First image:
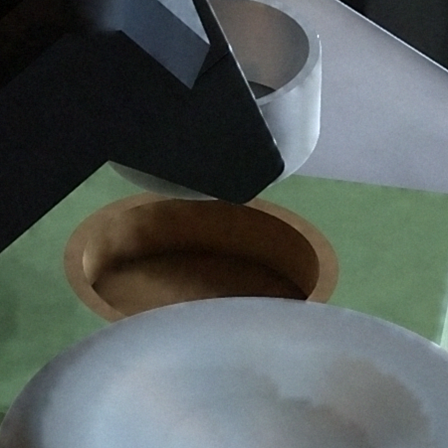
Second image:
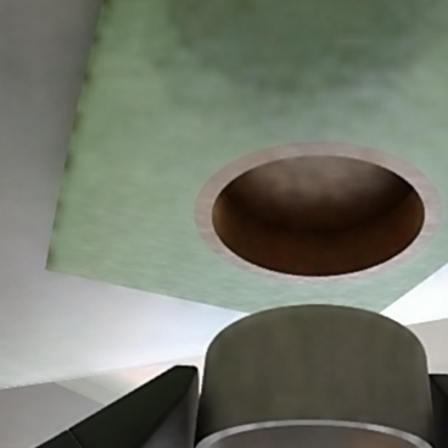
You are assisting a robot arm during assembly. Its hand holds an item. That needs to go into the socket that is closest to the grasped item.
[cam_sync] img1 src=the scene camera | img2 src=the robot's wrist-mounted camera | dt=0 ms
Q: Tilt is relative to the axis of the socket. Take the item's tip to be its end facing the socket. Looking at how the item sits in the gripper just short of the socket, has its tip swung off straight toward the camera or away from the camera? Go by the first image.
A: Its tip has swung 2° away from the camera.
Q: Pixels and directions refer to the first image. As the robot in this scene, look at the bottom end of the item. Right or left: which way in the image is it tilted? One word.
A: right
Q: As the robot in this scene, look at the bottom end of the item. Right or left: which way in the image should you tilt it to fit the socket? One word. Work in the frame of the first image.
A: left
